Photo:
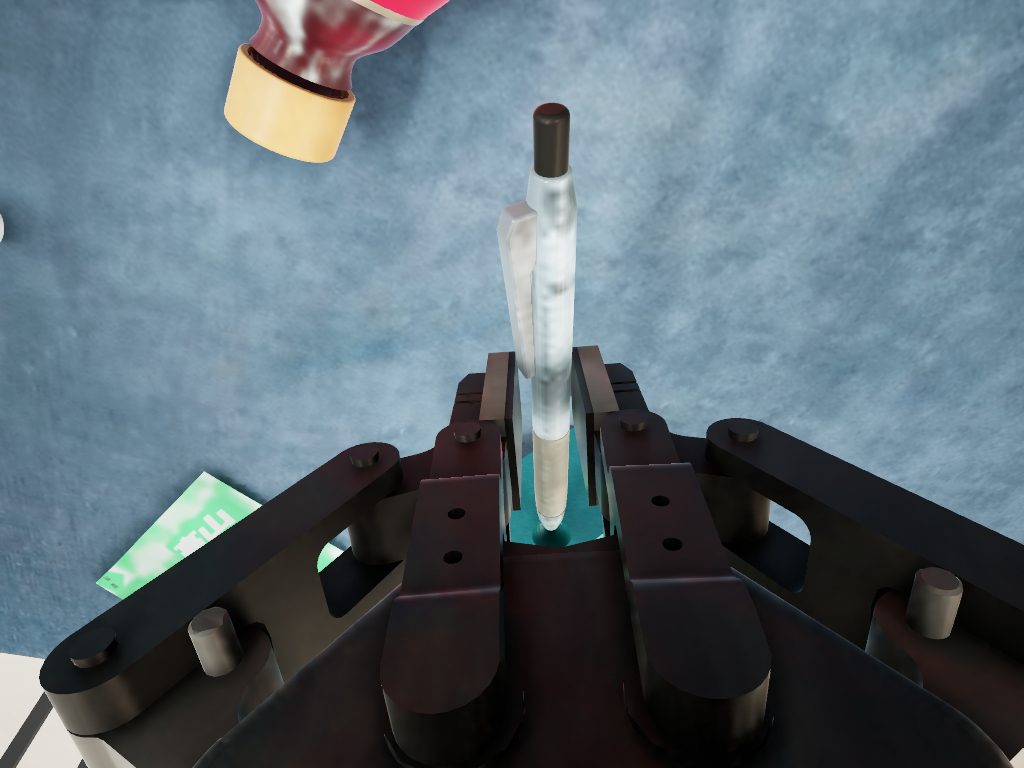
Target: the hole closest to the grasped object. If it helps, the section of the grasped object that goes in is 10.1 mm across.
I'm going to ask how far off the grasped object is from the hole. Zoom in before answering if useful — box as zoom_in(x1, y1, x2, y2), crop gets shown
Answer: zoom_in(470, 420, 640, 590)
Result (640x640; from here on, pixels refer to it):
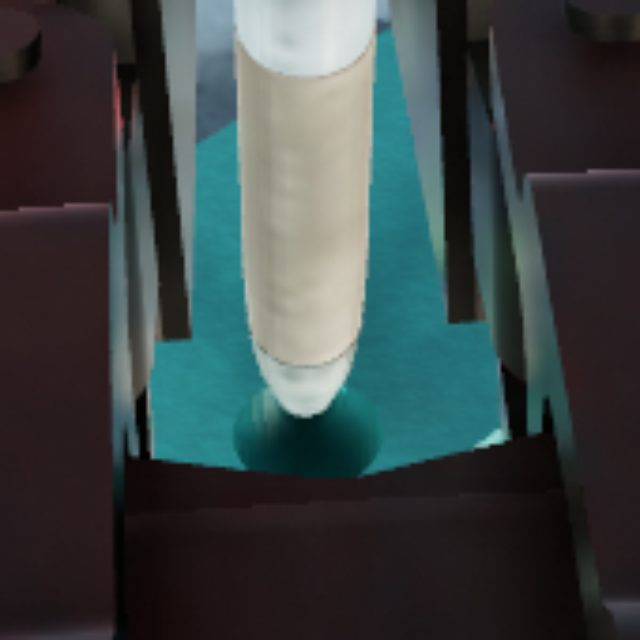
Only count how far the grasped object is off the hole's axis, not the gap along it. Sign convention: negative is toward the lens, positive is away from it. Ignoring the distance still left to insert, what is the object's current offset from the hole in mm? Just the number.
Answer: 2.8
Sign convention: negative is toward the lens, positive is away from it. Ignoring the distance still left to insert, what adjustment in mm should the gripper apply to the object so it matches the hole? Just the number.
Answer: -2.8
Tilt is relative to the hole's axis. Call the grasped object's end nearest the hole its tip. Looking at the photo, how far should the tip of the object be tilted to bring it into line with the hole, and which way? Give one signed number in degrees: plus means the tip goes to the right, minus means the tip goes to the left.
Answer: 1.9°
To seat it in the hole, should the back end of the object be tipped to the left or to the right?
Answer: left
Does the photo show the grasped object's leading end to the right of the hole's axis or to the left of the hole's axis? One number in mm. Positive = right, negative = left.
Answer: -0.1
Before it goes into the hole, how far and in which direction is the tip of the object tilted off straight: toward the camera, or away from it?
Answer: 16.5° away from the camera
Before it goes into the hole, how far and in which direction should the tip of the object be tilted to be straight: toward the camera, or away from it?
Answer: 16.5° toward the camera
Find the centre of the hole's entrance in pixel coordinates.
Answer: [307, 432]
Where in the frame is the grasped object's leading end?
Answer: [304, 394]
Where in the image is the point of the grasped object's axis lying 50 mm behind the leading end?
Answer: [305, 63]
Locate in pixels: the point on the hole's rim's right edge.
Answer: [383, 428]
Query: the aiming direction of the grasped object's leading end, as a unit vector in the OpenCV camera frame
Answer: [0.04, 0.65, 0.76]
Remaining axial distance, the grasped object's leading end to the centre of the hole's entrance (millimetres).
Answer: 1.8 mm
